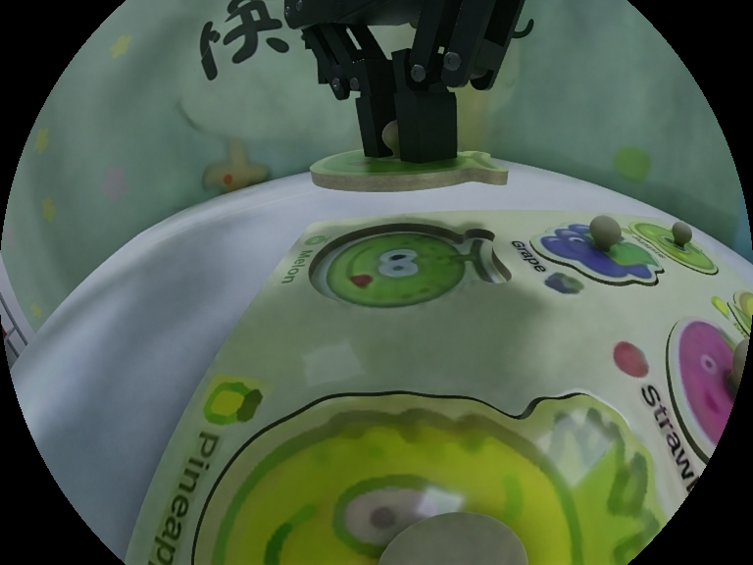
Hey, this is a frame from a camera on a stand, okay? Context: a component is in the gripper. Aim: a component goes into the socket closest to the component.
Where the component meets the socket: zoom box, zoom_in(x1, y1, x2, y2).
zoom_in(230, 120, 560, 450)
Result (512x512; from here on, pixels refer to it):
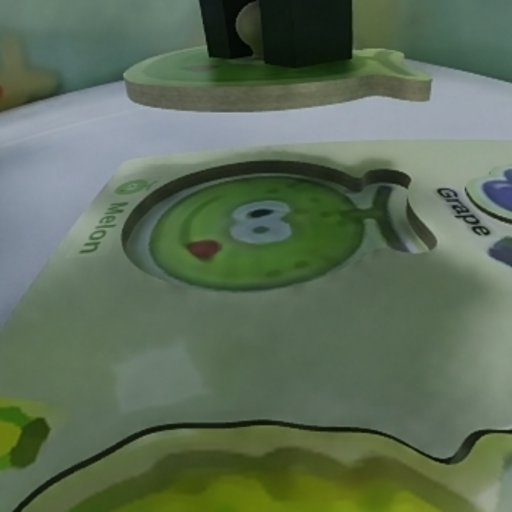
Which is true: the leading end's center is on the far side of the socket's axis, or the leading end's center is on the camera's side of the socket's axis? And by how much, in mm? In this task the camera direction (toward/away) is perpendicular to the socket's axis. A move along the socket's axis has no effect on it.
Far side, 12 mm
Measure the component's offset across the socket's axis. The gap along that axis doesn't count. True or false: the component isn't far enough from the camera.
False
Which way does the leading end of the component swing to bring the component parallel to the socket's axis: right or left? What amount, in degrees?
Right, 3 degrees
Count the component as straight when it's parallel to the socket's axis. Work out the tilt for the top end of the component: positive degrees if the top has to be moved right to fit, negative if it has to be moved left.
-3°
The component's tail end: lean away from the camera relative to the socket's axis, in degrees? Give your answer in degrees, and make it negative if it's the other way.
-4
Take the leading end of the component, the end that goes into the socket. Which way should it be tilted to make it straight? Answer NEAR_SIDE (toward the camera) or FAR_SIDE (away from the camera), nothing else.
NEAR_SIDE
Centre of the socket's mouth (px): [284, 203]
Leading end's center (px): [284, 73]
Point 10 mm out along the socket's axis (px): [281, 155]
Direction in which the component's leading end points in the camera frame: [0.07, 0.80, 0.59]
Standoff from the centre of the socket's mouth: 24 mm
